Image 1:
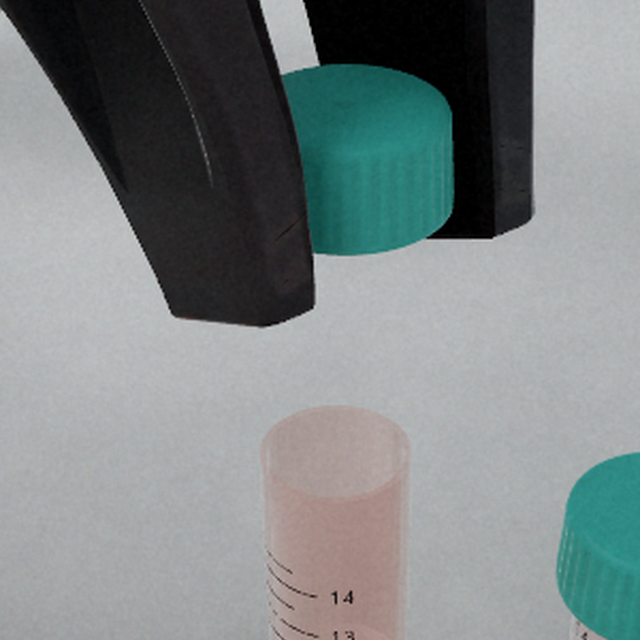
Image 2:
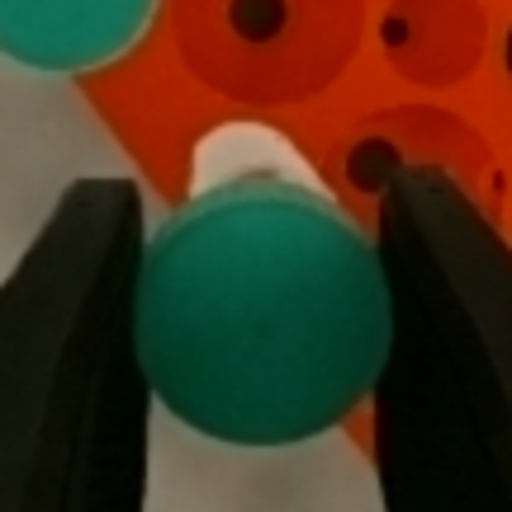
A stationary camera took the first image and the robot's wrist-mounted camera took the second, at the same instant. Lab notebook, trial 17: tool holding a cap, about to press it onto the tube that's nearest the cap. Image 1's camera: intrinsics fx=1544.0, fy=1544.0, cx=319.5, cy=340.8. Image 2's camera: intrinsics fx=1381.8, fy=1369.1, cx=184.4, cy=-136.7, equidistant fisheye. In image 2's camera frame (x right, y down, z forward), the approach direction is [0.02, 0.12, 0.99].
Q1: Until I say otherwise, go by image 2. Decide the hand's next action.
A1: Move the cap 1.7 mm right. Then guide it straight on.

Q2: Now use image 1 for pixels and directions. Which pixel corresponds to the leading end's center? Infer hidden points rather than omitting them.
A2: (346, 201)

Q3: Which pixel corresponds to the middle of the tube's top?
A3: (335, 451)

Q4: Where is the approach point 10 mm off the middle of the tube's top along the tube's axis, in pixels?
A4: (335, 377)

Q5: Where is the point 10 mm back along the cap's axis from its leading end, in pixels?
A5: (346, 110)

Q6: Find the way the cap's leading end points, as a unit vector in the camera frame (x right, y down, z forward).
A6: [0.01, 0.83, 0.56]

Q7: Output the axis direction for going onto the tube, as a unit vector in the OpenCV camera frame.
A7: [0.01, 0.82, 0.57]

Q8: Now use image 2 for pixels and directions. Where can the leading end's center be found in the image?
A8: (260, 300)

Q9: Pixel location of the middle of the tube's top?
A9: (267, 239)

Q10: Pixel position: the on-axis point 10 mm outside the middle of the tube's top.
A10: (270, 254)

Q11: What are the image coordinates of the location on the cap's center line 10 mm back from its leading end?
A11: (263, 326)

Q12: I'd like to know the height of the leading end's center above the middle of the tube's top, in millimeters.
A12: 30.6 mm

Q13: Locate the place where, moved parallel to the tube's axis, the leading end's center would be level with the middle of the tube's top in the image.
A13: (251, 243)

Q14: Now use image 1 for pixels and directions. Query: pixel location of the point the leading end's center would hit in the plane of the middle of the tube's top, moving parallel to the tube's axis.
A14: (345, 443)
